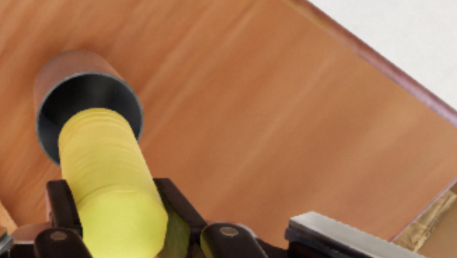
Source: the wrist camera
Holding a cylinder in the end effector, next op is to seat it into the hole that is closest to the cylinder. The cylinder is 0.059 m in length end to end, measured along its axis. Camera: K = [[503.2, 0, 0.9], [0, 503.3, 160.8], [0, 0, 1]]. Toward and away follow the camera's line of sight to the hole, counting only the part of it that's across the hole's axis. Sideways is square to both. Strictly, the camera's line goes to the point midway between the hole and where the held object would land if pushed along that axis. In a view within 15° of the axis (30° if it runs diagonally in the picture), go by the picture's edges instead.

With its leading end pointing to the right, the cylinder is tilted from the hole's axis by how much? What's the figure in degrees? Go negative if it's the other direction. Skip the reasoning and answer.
4
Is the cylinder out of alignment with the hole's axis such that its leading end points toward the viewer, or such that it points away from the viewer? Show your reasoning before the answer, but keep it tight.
Leading end at [95, 141]
50 mm back along its center line: [115, 214]
If it were straight, that would be at [116, 193]
The difference has a component of 19.8 px away from the viewer
At about 2.88 px/mm, that's 19.8 / 2.88 = 6.9 mm
Its tail end leans asin(6.9 / 50) = 8° that way, so its leading end points toward the viewer
Final answer: toward
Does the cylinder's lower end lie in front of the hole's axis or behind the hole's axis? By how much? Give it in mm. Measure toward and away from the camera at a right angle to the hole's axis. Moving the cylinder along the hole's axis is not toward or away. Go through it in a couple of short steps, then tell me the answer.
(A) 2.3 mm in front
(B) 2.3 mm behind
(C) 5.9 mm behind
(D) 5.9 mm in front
Leading end at [95, 141], hole at [89, 124]
Gap along the axis ≈ 4.8 mm
Pushed straight in, it lands at [93, 137]
Its miss has a component of 13.6 px away from the viewer
Scale that way ≈ 2.31 px/mm
Offset = 13.6 / 2.31 = 5.9 mm
Final answer: C
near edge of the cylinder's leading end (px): [82, 110]
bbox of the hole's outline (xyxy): [38, 74, 140, 172]
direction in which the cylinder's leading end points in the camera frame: [0.04, -0.49, 0.87]
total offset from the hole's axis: 5.9 mm
